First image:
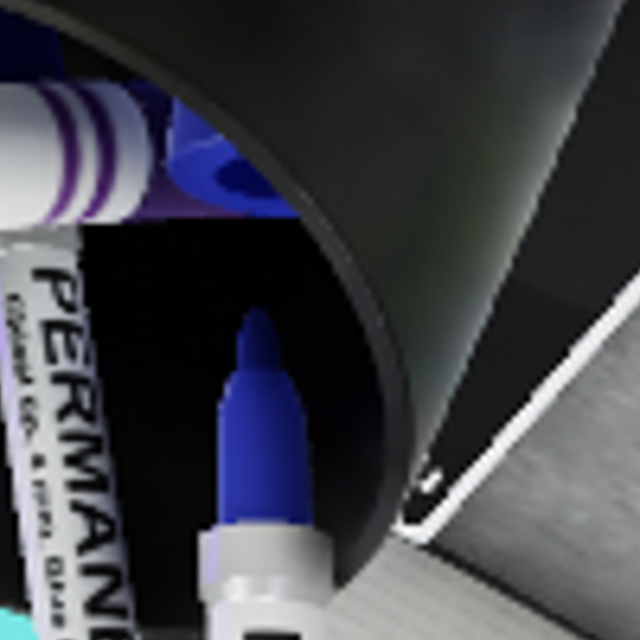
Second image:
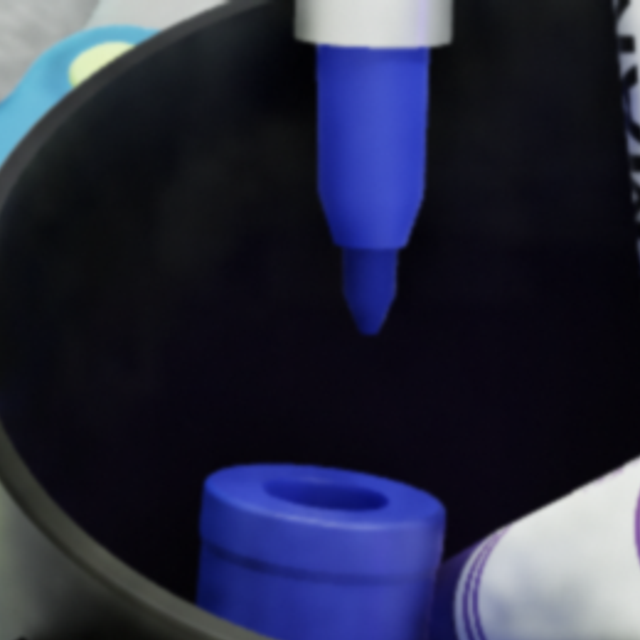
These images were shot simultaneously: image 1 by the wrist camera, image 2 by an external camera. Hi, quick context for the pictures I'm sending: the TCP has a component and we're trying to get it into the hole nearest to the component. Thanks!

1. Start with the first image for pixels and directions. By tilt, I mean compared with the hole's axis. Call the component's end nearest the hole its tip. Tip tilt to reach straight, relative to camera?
2° toward the camera.
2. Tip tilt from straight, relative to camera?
2° away from the camera.
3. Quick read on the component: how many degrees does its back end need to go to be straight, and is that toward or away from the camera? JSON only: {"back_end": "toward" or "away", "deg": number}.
{"back_end": "away", "deg": 2}
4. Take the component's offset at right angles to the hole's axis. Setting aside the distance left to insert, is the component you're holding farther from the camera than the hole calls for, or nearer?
Farther
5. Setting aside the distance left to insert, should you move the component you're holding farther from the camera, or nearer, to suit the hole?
Nearer
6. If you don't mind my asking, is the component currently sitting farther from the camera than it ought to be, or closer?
farther
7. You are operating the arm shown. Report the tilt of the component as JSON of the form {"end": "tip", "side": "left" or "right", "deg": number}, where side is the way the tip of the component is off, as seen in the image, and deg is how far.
{"end": "tip", "side": "left", "deg": 6}
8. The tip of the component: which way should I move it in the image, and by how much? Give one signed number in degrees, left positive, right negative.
-6°
